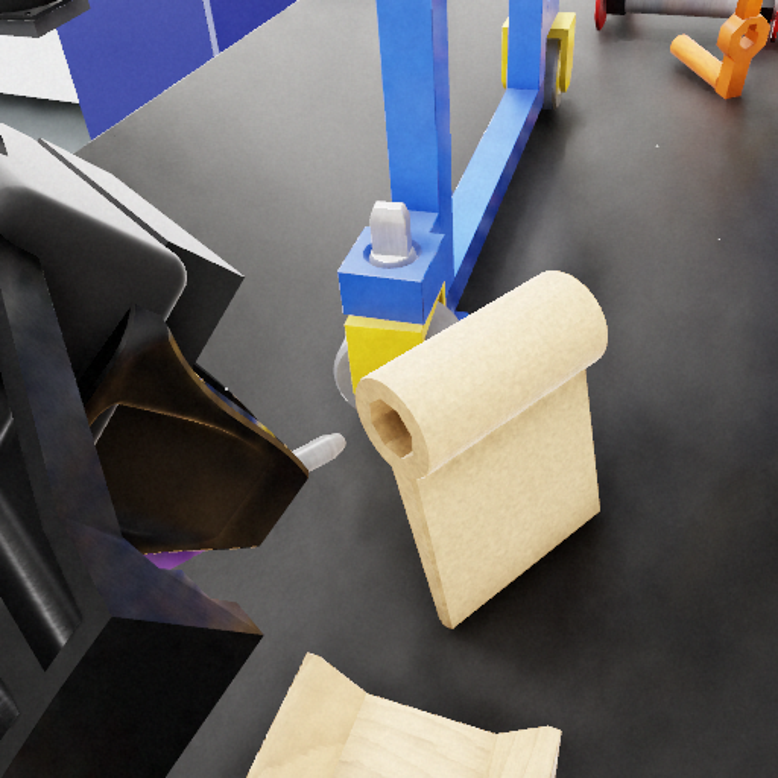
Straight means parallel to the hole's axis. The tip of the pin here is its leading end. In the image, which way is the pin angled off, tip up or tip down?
Tip down
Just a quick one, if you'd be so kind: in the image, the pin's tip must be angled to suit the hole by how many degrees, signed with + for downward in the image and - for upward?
-3.5°
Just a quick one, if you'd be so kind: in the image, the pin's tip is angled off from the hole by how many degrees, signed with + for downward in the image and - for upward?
+3.5°
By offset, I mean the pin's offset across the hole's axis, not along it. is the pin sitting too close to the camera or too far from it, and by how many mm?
too far from the camera, 7.1 mm
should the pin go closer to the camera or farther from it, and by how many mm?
closer to the camera, 7.1 mm
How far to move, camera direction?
7.1 mm toward the camera.
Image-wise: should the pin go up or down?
Down
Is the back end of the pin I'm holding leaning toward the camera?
Yes.
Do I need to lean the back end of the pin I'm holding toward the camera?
No.
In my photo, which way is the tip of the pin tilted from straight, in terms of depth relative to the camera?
Away from the camera
